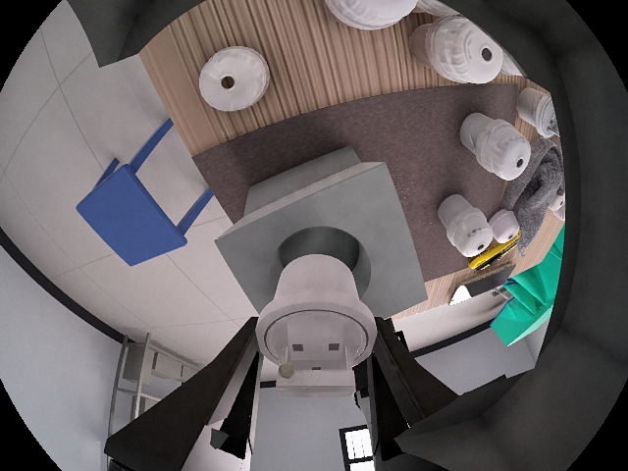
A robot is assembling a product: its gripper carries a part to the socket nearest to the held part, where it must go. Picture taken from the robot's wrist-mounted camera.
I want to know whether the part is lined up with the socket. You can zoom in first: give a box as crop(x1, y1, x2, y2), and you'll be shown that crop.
crop(220, 170, 470, 420)
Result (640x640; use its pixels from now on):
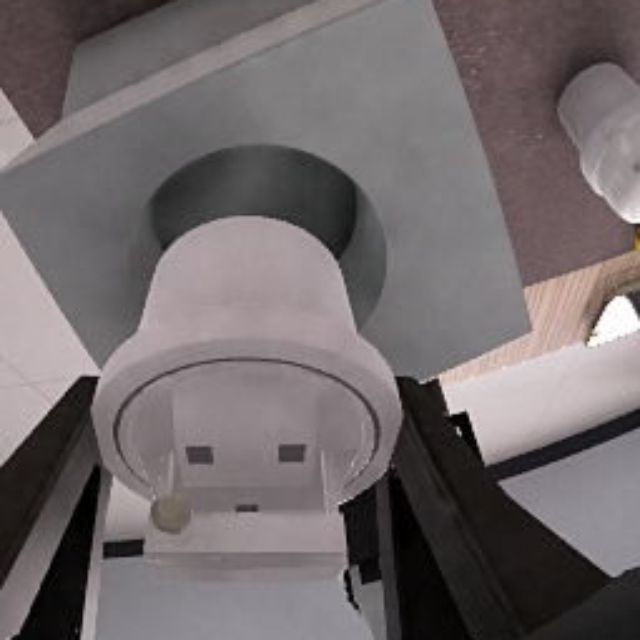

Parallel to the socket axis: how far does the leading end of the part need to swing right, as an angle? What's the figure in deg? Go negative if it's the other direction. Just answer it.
-1

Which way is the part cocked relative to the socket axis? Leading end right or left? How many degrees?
1° right

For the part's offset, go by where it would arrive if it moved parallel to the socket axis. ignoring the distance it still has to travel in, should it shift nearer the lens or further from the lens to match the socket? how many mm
nearer the lens, 3.2 mm

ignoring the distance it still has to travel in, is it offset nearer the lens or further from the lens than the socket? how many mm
further from the lens, 3.2 mm

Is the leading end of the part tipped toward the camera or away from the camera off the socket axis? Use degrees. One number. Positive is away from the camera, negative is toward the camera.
-10

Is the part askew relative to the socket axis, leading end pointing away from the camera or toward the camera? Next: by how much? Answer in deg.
10° toward

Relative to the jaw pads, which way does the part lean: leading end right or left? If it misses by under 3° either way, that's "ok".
ok

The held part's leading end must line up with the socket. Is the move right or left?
right

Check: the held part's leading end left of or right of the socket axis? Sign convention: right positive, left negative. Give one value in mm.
-2.5
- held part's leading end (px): (247, 296)
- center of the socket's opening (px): (258, 271)
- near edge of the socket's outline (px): (253, 144)
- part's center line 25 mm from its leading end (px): (247, 387)
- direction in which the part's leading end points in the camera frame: [0.01, -0.46, 0.89]
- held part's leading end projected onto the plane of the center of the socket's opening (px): (247, 285)
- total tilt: 10°
